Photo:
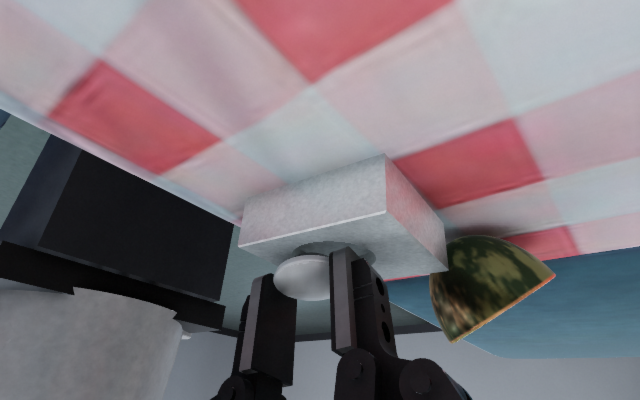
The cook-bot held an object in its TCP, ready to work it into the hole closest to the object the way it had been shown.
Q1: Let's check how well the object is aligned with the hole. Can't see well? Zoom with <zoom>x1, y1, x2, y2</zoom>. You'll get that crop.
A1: <zoom>200, 160, 440, 400</zoom>
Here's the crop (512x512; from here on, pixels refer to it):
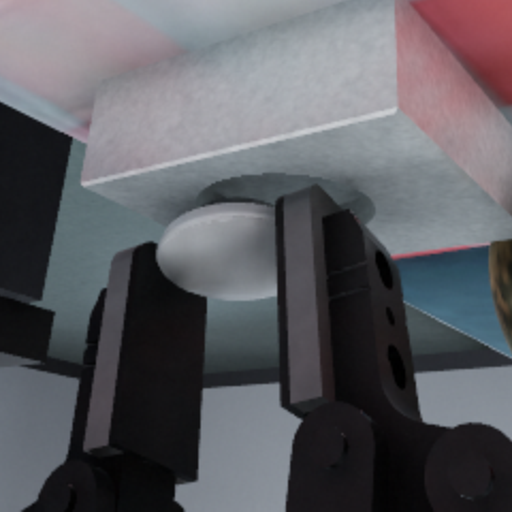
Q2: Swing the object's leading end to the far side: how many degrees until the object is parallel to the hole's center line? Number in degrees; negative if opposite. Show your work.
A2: If it were straight, the object would be seen about 71° from end-on
It's seen about 57° from end-on
Its tail end leans 71 - 57 = 14° to the near side, so its leading end points to the far side
Answer: -14
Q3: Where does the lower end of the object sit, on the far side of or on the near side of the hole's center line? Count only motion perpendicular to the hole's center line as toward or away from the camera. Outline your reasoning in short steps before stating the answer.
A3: Leading end at (238, 226), hole at (285, 209)
Gap along the axis ≈ 2.5 mm
Pushed straight in, it lands at (239, 213)
Its miss has a component of 7.2 px to the far side
Scale that way ≈ 1.88 px/mm
Offset = 7.2 / 1.88 = 3.8 mm
Answer: Far side
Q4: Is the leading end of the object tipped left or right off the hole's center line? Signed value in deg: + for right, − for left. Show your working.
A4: Leading end at (238, 226)
10 mm back along its center line: (237, 273)
If it were straight, that would be at (234, 278)
The difference has a component of 3.0 px right
At about 5.51 px/mm, that's 3.0 / 5.51 = 0.5 mm
Its tail end leans asin(0.5 / 10) = 3° that way, so its leading end points left
Answer: -3
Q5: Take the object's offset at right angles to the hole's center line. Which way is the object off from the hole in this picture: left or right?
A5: left
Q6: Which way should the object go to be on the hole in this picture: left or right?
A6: right
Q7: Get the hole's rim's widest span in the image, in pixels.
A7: 180
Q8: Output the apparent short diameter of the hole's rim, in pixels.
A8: 64
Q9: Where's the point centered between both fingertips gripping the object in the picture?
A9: (238, 272)
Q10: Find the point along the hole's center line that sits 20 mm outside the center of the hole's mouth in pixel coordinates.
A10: (280, 318)
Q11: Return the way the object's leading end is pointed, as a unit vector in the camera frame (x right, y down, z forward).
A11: [0.00, -0.73, 0.68]
